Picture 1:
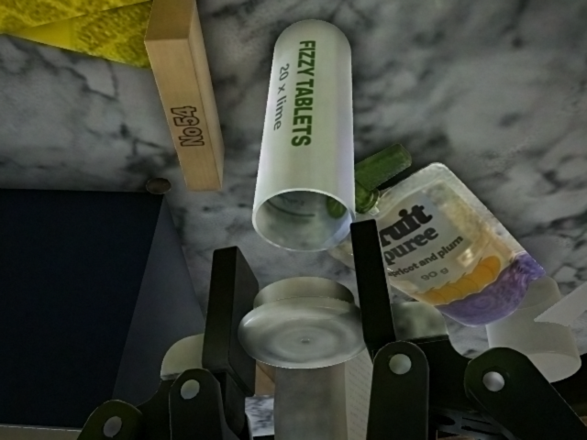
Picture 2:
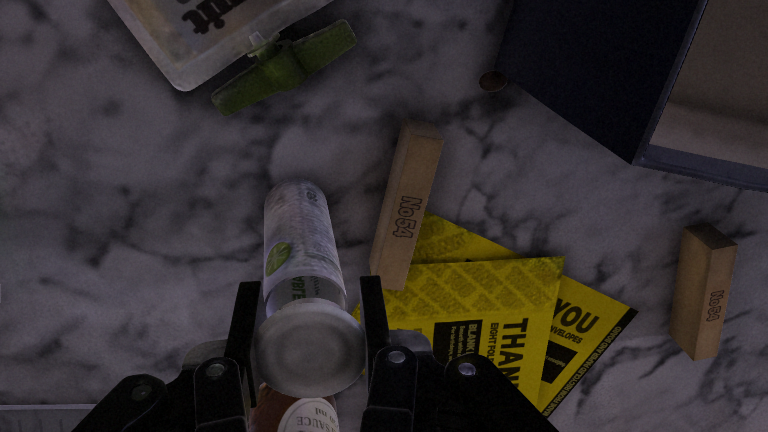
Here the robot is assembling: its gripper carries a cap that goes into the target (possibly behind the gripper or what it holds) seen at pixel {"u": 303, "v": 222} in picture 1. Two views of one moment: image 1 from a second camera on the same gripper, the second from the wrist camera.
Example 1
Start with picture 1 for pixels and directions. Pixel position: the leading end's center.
(304, 304)

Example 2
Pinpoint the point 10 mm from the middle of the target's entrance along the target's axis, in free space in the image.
(302, 250)

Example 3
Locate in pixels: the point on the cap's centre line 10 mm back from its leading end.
(305, 338)

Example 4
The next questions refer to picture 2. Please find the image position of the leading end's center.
(311, 333)

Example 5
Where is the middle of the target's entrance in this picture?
(306, 308)

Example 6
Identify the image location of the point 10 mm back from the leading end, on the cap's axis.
(310, 354)

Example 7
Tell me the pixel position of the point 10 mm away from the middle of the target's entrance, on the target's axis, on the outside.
(307, 326)

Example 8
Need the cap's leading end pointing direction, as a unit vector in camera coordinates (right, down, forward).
[-0.09, -0.46, 0.88]

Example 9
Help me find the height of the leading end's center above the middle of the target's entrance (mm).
22.9

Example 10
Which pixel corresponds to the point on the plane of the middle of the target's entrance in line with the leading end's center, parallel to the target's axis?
(306, 292)

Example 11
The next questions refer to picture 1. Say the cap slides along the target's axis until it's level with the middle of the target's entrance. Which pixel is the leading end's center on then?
(307, 236)

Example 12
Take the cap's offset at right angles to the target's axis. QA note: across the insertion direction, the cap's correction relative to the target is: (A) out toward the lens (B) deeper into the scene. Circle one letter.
A

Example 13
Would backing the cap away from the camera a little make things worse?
Yes
